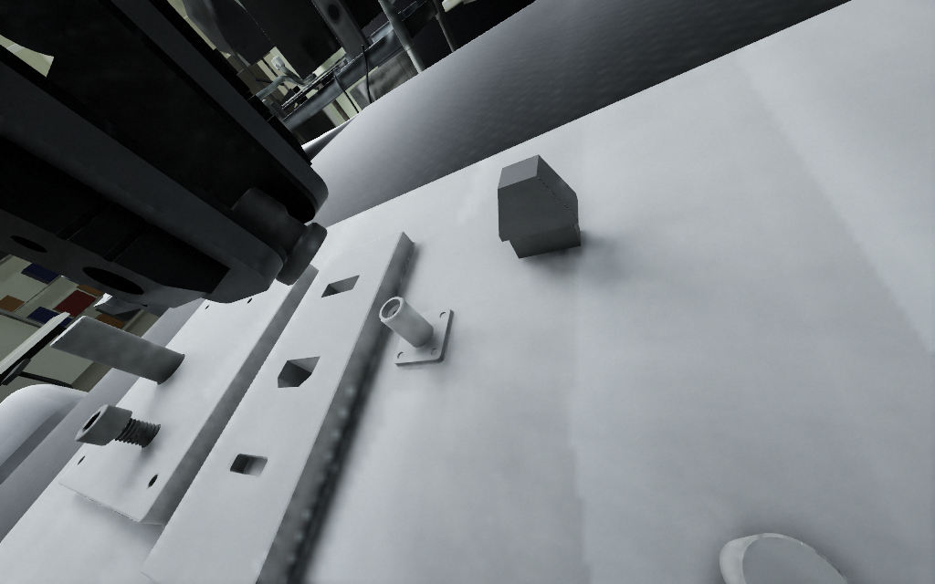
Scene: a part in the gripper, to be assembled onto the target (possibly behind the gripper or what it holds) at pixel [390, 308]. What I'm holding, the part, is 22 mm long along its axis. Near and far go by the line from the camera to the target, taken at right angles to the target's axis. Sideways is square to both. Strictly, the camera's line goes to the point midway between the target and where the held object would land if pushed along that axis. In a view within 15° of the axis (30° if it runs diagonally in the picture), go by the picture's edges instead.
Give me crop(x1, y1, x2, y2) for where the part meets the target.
crop(230, 180, 430, 380)
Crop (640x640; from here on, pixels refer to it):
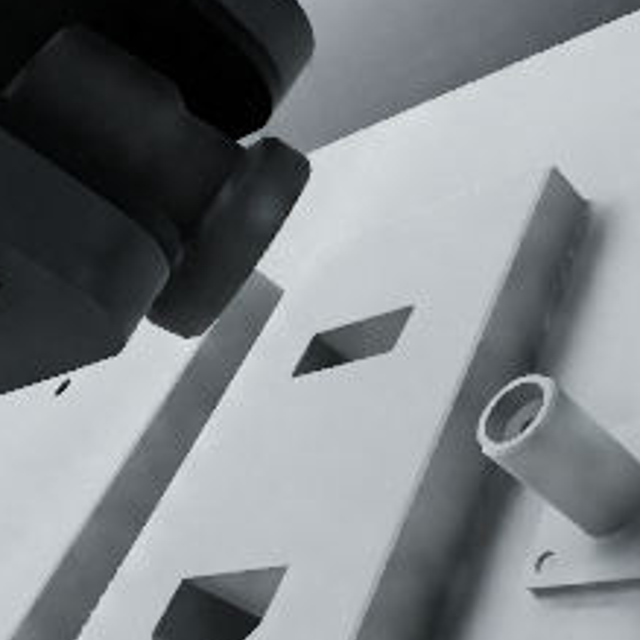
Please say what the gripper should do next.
Swing the part's rear end 11° toward the top of the picture and 12° toward the viewer, pivoting on its leading end. Move the part 3.1 mm toward the top of the picture and 1.0 mm toward the viewer. Then guide it straight on.
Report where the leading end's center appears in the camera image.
(253, 250)
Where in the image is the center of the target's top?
(514, 411)
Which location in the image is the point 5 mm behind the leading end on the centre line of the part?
(179, 208)
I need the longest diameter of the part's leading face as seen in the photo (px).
219
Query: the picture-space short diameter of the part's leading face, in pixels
22
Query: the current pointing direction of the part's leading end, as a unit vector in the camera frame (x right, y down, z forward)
[0.69, 0.49, 0.53]
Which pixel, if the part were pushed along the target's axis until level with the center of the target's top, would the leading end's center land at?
(483, 435)
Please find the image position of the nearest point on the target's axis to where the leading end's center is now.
(291, 220)
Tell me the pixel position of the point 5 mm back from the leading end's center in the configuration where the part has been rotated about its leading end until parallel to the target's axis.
(190, 199)
